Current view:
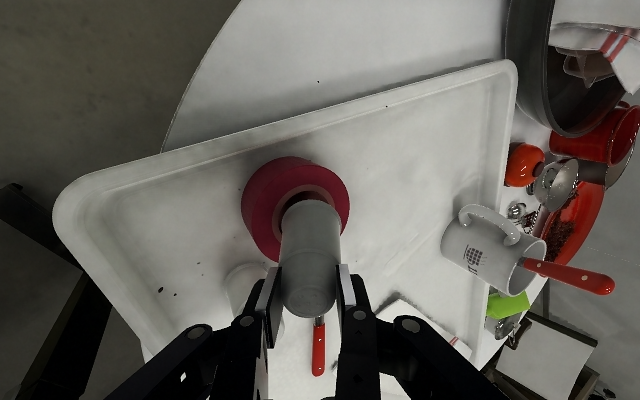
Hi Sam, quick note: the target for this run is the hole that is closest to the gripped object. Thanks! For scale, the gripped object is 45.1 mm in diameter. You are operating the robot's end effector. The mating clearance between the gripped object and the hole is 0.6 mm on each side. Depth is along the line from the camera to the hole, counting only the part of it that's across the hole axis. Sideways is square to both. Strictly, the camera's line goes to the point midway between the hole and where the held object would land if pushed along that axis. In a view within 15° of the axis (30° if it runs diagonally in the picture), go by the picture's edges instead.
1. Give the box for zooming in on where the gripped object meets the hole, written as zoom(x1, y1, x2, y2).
zoom(210, 130, 410, 330)
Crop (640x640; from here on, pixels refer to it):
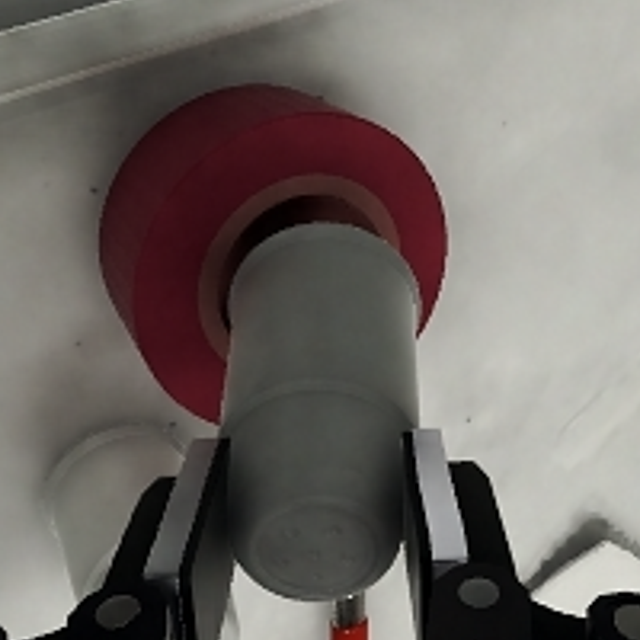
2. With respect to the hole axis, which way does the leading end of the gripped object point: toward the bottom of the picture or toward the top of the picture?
Up
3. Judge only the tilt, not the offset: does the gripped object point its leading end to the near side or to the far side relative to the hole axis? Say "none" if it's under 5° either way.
Far side
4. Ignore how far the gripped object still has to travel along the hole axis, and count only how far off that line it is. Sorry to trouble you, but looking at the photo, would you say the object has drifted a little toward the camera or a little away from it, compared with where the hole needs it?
toward
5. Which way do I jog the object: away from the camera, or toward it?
away
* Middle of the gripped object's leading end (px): (325, 305)
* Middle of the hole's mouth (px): (305, 281)
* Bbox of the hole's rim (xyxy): [218, 194, 384, 363]
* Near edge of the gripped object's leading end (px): (264, 238)
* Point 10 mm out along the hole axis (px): (322, 296)
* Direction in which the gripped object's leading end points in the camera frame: [-0.01, -0.45, 0.89]
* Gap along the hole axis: 16 mm
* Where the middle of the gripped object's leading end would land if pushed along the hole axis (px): (298, 280)
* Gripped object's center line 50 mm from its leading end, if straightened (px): (442, 412)
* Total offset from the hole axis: 2 mm
